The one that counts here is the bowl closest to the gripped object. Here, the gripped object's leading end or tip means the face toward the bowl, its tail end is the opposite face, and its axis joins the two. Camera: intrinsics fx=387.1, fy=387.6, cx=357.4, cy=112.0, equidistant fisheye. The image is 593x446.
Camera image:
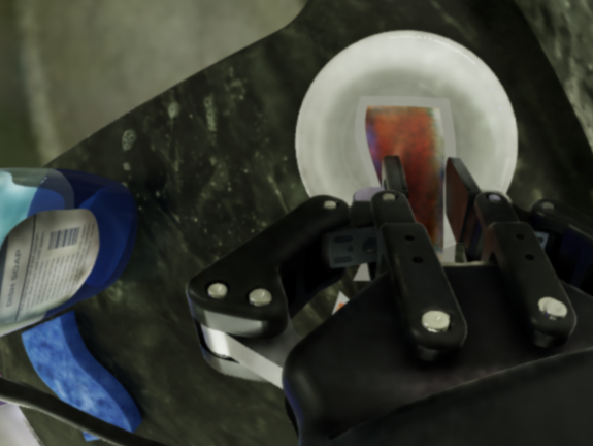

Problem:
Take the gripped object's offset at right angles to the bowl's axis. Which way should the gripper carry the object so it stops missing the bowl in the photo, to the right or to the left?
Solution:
It should carry it to the right.
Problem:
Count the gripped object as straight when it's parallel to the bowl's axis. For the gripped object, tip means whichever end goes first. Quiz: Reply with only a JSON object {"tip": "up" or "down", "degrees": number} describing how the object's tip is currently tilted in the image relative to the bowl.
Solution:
{"tip": "down", "degrees": 20}
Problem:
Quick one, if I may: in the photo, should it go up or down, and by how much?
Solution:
Up, 24 mm
